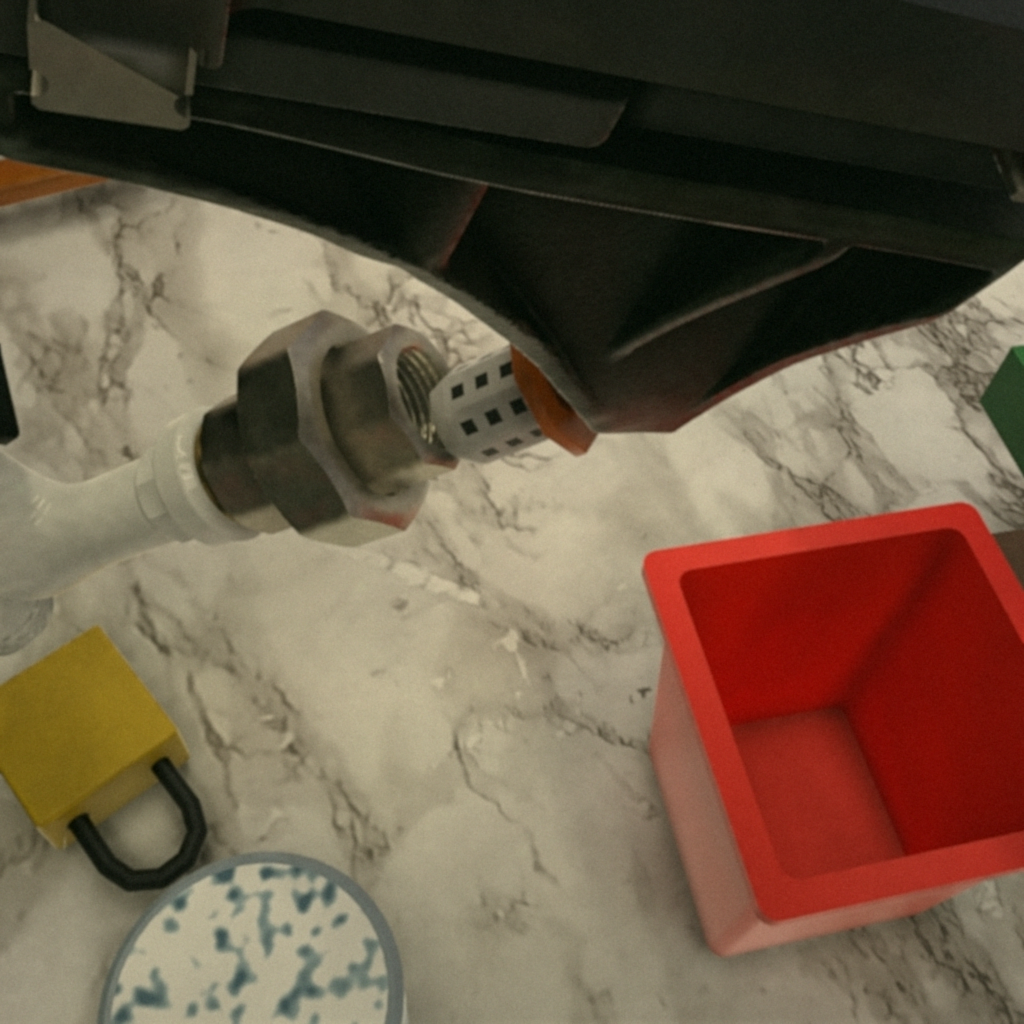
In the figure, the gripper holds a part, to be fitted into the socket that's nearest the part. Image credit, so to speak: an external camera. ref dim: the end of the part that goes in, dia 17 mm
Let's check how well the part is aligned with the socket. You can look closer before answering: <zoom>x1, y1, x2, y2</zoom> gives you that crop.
<zoom>350, 300, 620, 570</zoom>
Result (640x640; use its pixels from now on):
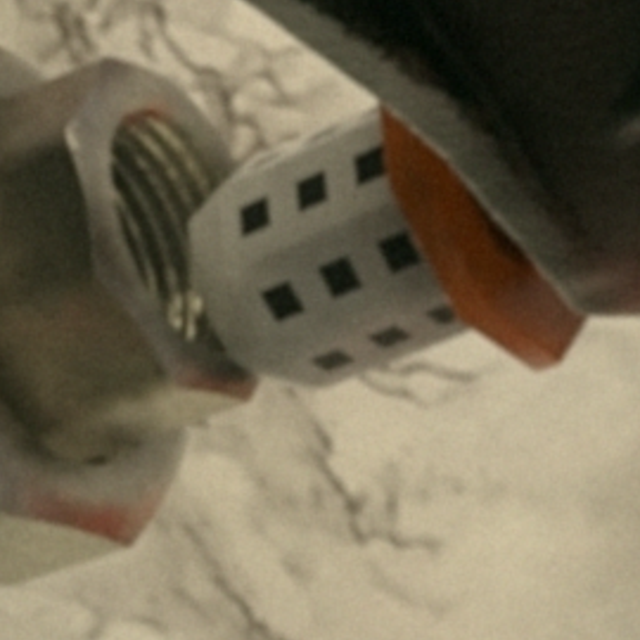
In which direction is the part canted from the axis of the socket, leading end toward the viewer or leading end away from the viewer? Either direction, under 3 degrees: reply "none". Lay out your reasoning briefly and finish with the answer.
Leading end at (244, 292)
10 mm back along its center line: (353, 245)
If it were straight, that would be at (358, 250)
The difference has a component of 1.9 px toward the viewer
At about 5.39 px/mm, that's 1.9 / 5.39 = 0.4 mm
Its tail end leans asin(0.4 / 10) = 2° that way, so its leading end points away from the viewer
Answer: none
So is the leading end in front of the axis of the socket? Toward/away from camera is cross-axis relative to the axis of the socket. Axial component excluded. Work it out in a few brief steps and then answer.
Leading end at (244, 292), socket at (189, 227)
Gap along the axis ≈ 0.4 mm
Pushed straight in, it lands at (239, 294)
Its miss has a component of 22.9 px away from the viewer
Scale that way ≈ 5.96 px/mm
Offset = 22.9 / 5.96 = 3.8 mm
Answer: no
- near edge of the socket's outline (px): (131, 246)
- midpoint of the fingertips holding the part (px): (540, 172)
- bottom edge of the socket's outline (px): (235, 347)
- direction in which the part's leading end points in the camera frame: [-0.83, 0.31, 0.46]
